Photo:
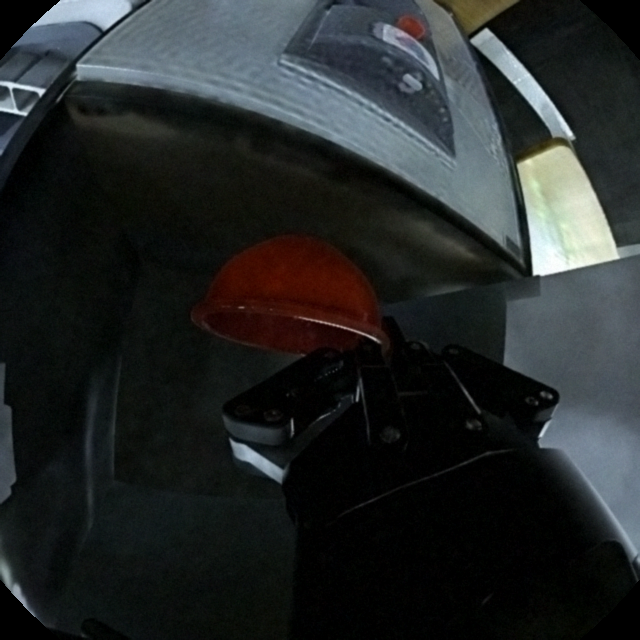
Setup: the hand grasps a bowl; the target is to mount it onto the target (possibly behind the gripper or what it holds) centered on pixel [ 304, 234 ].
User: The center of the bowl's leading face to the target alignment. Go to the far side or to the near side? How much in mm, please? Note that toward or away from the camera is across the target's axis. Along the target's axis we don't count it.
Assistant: 2.1 mm to the far side

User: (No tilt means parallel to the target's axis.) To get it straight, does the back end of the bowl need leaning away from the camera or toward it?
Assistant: Away from the camera

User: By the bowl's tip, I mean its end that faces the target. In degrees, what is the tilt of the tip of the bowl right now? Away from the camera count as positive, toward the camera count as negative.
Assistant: +6.2°

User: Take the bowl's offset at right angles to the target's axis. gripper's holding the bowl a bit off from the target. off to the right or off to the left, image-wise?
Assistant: to the right
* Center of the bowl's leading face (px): (302, 255)
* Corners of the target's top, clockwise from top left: (60, 94), (526, 277), (397, 302), (120, 225)
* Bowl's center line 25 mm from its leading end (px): (296, 292)
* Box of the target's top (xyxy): [60, 94, 526, 302]
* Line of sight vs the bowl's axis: 62.5°
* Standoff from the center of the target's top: 14.7 mm
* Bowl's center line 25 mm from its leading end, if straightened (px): (295, 294)
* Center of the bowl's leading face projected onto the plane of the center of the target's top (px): (307, 233)
